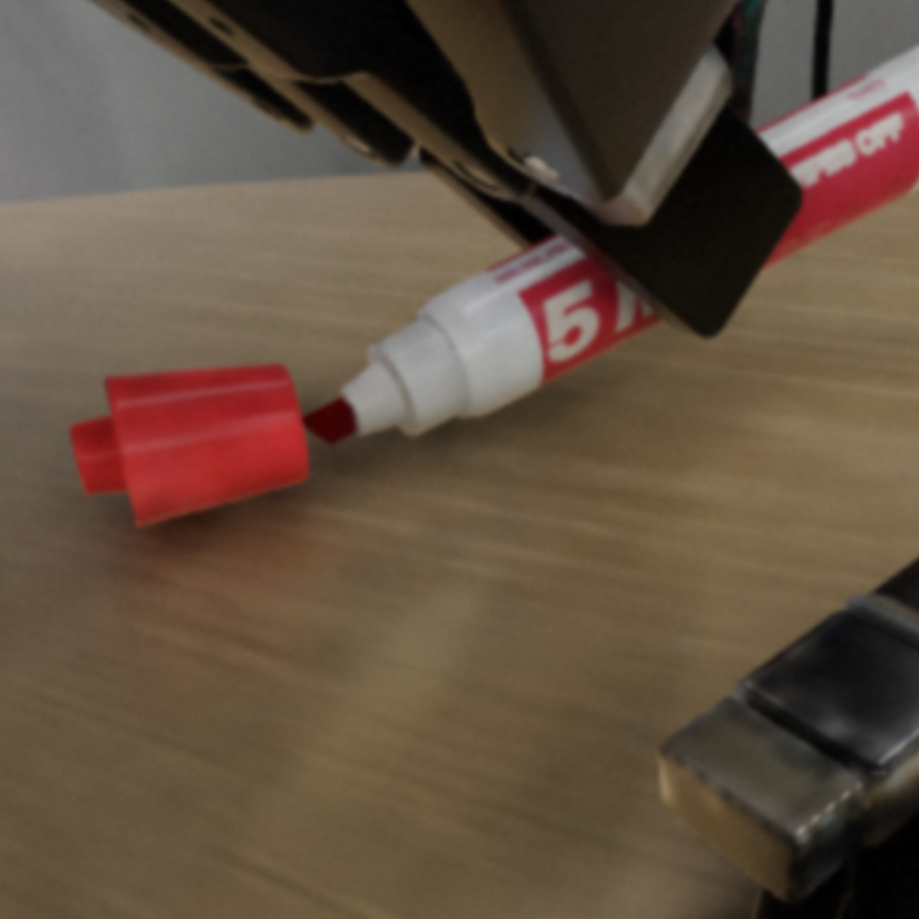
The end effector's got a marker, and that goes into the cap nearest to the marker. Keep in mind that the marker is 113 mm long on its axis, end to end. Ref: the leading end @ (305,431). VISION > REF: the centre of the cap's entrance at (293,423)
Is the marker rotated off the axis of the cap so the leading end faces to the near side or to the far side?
Near side

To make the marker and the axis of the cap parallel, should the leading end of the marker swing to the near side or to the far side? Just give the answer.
Far side

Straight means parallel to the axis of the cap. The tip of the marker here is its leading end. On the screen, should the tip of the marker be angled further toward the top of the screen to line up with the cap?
Yes

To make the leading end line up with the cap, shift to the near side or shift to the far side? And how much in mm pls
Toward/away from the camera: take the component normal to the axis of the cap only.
Can't tell exactly from this view: probably between 2.0 mm to the near side and 9.0 mm to the far side. I'd look again from closer, or from another side.

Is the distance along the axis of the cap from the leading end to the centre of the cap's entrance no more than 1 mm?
Yes
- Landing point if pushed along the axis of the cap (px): (299,432)
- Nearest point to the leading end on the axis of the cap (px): (299,422)
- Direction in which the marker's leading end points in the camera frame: [-0.85, 0.49, -0.17]
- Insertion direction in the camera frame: [-0.95, 0.23, -0.19]

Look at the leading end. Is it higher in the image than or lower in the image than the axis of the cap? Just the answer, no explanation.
Lower
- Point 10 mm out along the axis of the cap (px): (366,409)
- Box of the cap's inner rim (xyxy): [279, 369, 307, 475]
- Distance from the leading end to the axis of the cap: 3.4 mm
